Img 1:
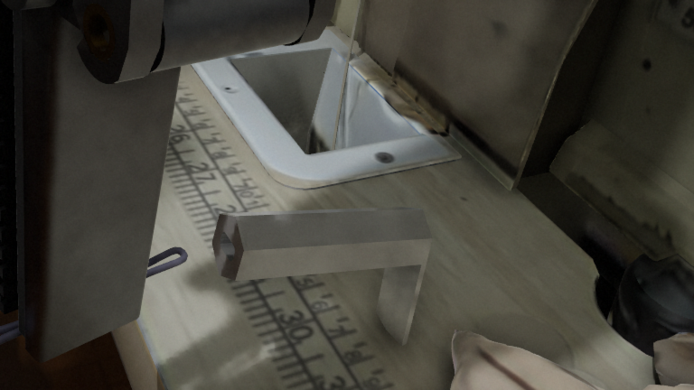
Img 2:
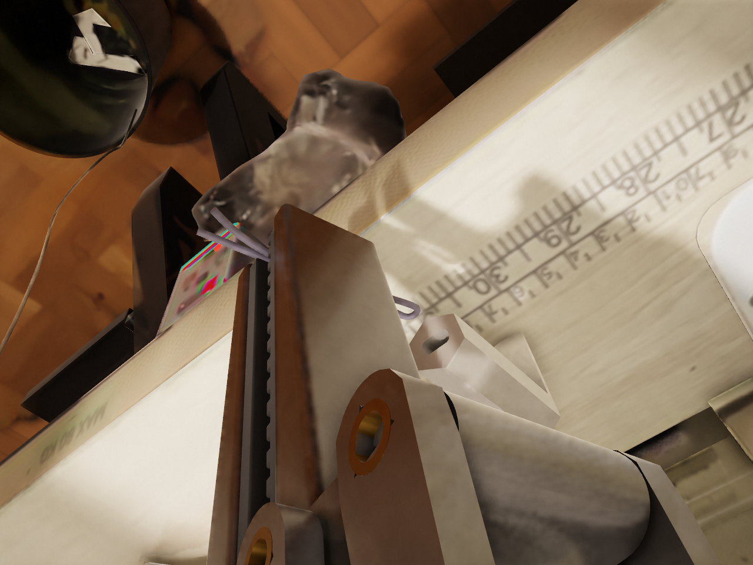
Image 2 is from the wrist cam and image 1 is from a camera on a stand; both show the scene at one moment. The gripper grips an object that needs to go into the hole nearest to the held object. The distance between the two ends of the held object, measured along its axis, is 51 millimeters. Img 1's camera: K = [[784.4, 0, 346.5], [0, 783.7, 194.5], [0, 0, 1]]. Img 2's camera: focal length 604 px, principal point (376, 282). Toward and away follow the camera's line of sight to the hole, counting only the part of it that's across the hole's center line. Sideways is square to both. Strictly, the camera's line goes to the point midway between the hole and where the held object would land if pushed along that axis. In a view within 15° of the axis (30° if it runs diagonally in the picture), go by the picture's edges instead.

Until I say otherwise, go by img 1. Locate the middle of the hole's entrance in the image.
(227, 246)

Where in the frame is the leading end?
(185, 251)

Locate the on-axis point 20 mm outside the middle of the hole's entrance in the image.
(136, 252)

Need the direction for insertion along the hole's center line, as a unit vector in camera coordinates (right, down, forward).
[0.82, -0.02, 0.57]

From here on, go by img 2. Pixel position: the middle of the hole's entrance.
(435, 341)

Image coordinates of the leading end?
(418, 314)

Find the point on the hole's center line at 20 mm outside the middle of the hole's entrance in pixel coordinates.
(383, 301)

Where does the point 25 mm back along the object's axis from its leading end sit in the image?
(319, 274)

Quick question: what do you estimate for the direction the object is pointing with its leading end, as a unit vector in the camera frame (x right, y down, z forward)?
[0.85, 0.35, 0.40]

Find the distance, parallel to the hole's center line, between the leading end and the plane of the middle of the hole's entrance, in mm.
8 mm

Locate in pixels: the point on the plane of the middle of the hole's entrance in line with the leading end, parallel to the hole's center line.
(439, 331)

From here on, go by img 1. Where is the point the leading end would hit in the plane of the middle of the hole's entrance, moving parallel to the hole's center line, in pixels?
(222, 249)

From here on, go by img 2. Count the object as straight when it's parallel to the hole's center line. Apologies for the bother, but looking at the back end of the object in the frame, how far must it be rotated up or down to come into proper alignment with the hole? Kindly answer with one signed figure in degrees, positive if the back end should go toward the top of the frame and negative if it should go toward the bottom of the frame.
+14.6°

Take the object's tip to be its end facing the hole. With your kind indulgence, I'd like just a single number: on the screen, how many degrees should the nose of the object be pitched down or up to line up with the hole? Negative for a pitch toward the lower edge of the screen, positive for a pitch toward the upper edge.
-14.6°

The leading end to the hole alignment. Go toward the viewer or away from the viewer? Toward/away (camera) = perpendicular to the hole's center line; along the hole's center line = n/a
toward

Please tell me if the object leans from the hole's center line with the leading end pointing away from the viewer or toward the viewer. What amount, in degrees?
14.7° toward

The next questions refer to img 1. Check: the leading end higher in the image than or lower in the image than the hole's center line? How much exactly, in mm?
0 mm
